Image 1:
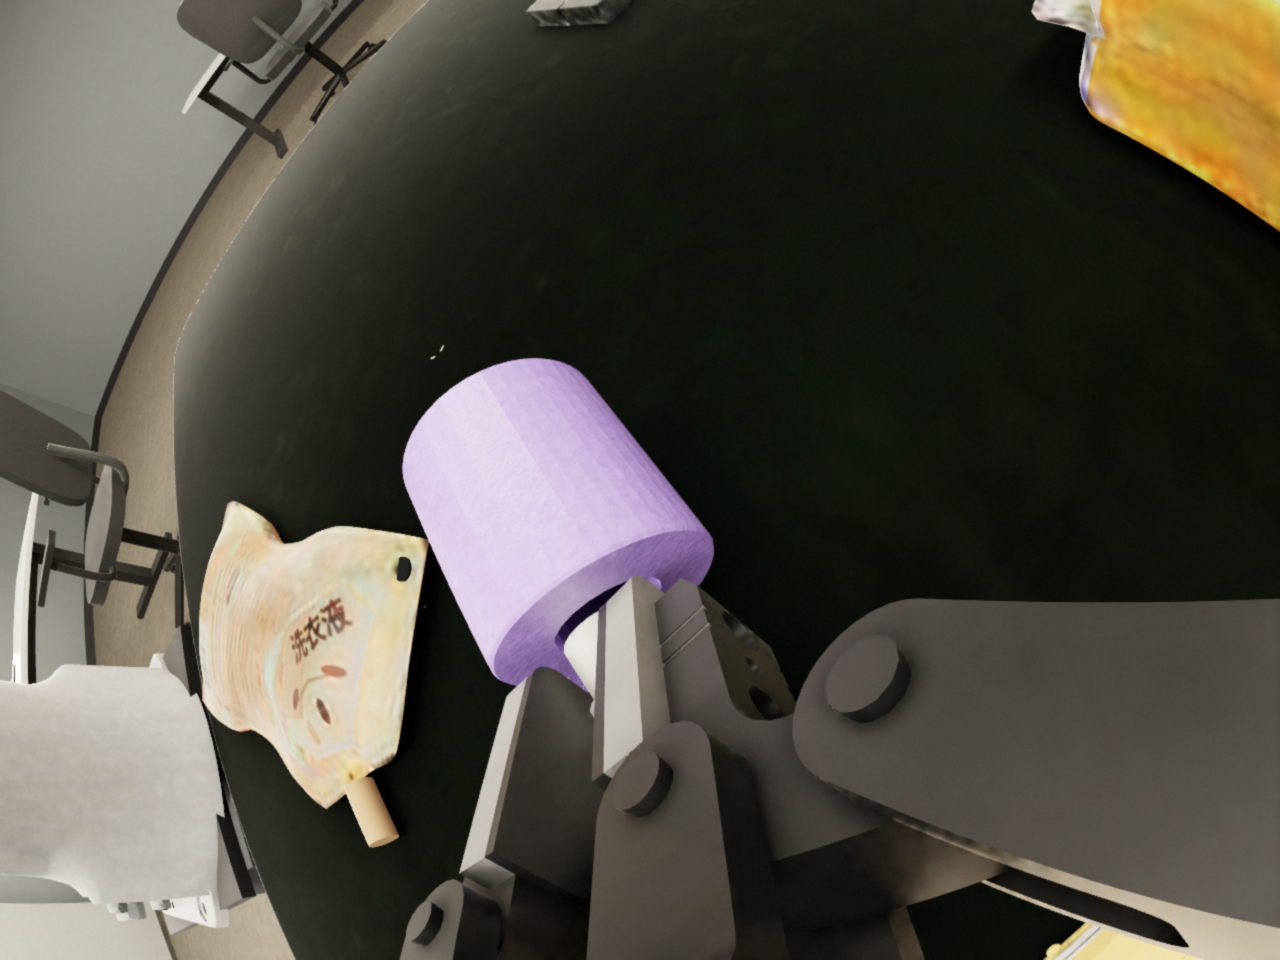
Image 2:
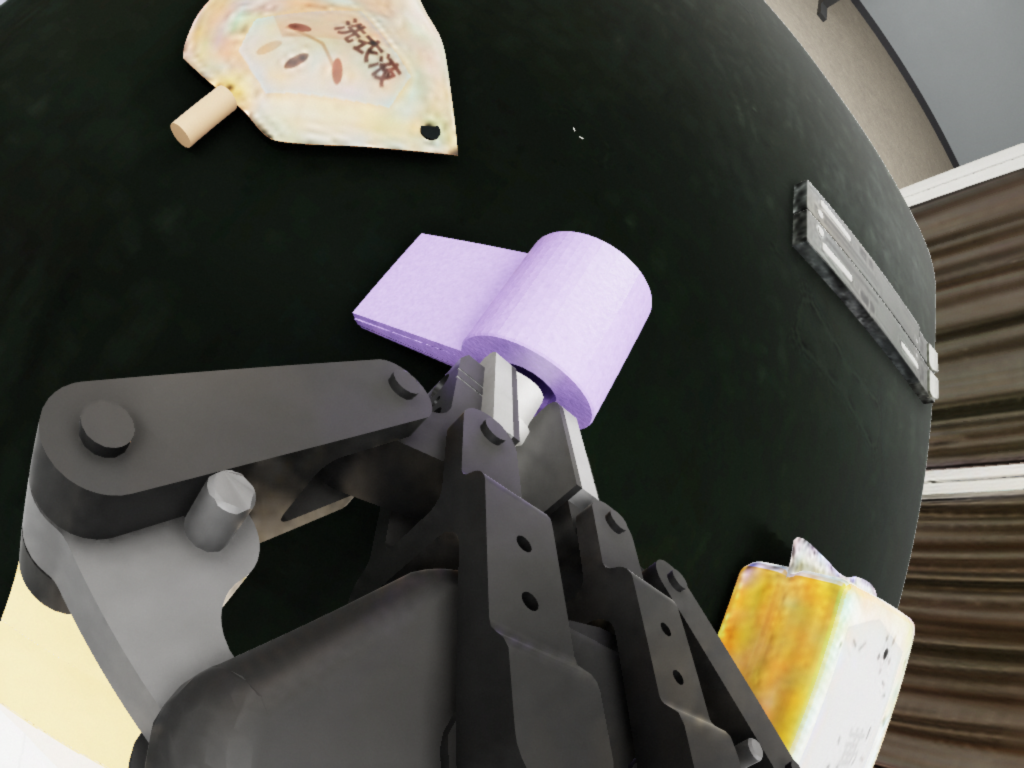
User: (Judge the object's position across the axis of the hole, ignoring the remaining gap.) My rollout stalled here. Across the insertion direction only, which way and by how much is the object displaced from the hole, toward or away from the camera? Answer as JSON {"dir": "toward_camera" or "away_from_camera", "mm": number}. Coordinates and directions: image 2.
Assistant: {"dir": "toward_camera", "mm": 1.1}

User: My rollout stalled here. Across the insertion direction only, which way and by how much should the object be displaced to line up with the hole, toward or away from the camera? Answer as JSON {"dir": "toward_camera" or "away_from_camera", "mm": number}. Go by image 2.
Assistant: {"dir": "away_from_camera", "mm": 1.1}

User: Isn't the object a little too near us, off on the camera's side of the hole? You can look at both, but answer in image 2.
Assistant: Yes

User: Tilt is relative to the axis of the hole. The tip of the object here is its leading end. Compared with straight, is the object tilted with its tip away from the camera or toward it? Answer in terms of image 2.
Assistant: It's tilted with its tip toward the camera.

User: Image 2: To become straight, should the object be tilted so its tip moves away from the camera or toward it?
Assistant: It should be tilted so its tip moves away from the camera.

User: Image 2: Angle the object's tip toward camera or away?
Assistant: away

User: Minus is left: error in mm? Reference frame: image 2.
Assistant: -1.3 mm
